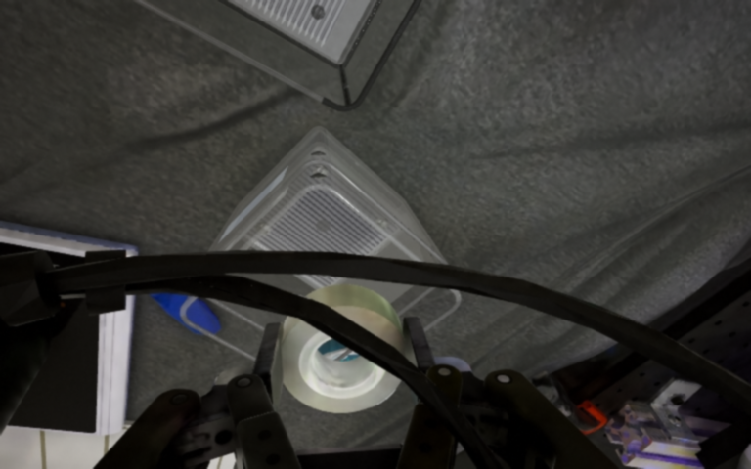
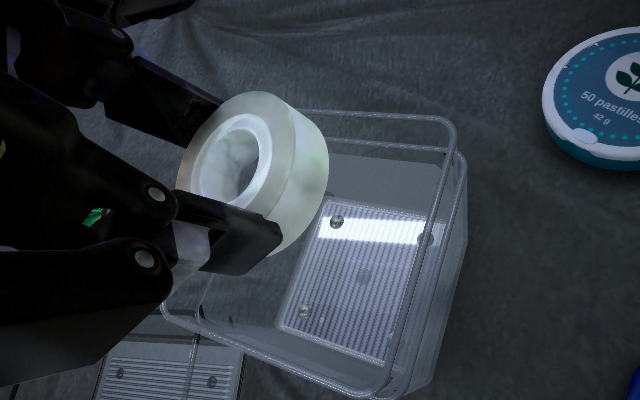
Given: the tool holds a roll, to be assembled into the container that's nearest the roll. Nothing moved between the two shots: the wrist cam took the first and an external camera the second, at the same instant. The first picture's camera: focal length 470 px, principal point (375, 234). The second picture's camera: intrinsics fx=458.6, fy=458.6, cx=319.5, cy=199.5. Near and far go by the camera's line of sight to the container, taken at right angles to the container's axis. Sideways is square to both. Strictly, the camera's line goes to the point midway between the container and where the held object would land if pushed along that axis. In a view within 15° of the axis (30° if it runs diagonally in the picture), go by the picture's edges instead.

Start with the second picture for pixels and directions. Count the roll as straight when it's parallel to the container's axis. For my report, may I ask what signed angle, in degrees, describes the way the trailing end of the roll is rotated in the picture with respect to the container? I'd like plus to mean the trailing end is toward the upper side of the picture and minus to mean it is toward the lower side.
-11°

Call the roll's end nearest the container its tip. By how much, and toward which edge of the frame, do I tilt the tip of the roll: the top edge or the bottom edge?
11° toward the bottom edge

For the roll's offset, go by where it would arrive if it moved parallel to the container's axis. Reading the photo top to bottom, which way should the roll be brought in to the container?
Toward the bottom

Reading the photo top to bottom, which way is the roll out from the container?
Toward the top

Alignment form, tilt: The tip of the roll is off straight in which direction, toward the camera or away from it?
The tip is off straight by 4° toward the camera.

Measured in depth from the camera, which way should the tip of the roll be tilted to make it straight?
Away from the camera

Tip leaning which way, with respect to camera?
Toward the camera.

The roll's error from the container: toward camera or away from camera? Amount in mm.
Away from camera, 7.2 mm.
